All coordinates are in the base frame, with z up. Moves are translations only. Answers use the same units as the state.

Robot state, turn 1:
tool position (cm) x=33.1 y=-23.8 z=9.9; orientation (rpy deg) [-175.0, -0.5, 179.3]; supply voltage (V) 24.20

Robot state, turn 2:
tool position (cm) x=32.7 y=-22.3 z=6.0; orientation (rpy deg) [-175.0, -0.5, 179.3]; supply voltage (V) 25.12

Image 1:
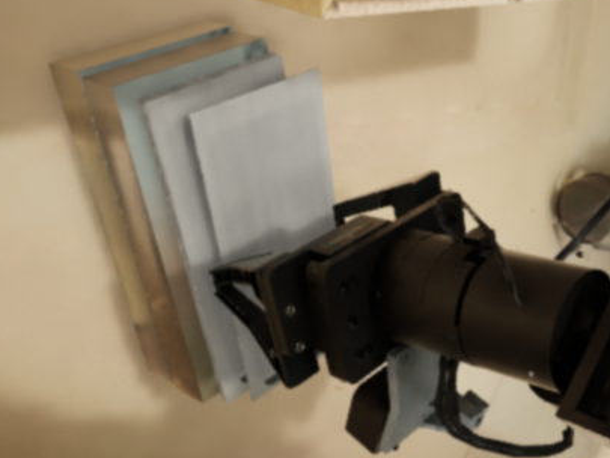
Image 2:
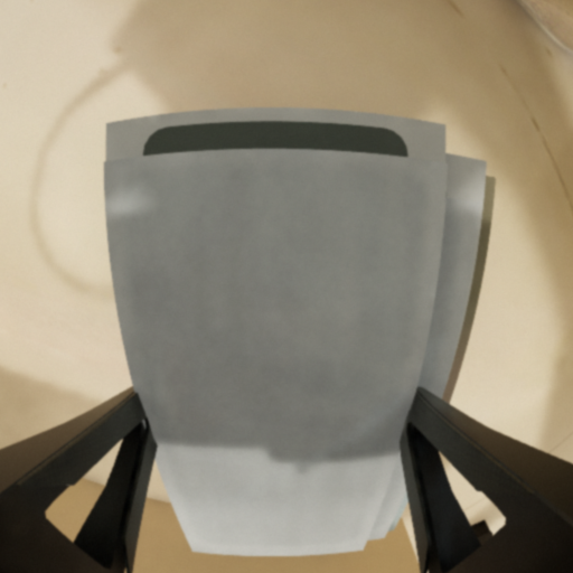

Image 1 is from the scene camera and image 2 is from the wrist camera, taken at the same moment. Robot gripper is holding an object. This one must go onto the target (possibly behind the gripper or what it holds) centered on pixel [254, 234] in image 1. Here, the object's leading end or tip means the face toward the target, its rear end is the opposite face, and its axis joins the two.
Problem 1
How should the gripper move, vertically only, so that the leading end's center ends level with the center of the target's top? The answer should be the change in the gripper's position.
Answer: x=0.0 y=0.0 z=-0.5
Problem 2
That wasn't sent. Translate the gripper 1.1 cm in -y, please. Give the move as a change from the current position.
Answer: x=0.0 y=-1.1 z=0.0
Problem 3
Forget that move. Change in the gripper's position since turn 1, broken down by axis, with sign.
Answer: x=-0.4 y=1.5 z=-3.9
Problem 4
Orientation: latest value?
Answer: [-175.0, -0.5, 179.3]
